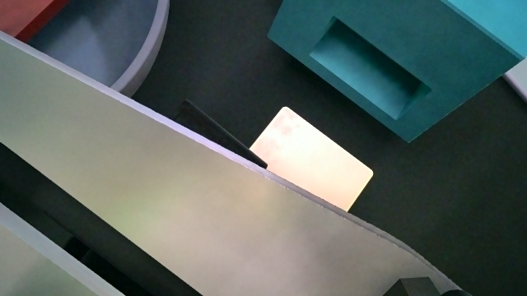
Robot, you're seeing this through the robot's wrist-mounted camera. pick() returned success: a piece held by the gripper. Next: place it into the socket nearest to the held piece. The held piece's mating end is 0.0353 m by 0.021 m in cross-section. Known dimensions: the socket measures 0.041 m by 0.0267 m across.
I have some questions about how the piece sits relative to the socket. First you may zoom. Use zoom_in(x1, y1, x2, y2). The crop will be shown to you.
zoom_in(220, 10, 500, 290)
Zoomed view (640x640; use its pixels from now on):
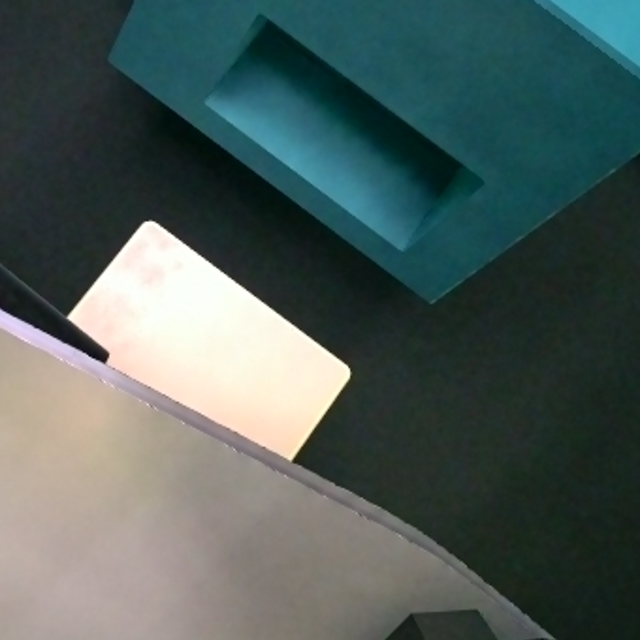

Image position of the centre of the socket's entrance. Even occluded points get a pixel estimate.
(335, 139)

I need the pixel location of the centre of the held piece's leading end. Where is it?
(237, 307)

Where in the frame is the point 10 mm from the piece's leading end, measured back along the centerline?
(196, 361)

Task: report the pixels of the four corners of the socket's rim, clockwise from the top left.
(259, 12), (486, 182), (403, 252), (202, 101)

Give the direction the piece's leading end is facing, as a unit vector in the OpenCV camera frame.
[0.61, -0.77, 0.21]

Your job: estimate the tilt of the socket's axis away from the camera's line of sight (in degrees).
53

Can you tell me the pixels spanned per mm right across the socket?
6.5

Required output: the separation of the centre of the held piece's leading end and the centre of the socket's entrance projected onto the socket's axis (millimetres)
34

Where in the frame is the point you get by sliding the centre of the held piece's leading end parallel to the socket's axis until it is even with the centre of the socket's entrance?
(349, 150)

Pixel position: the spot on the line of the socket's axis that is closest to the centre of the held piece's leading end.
(222, 296)

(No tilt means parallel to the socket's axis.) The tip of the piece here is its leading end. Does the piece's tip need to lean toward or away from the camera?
It needs to lean away from the camera.

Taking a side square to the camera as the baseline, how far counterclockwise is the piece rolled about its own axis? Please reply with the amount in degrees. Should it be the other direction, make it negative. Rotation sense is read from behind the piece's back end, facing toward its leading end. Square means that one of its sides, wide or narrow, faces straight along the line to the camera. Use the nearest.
-2

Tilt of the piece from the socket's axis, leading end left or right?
Right

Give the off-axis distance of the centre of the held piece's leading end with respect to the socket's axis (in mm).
3
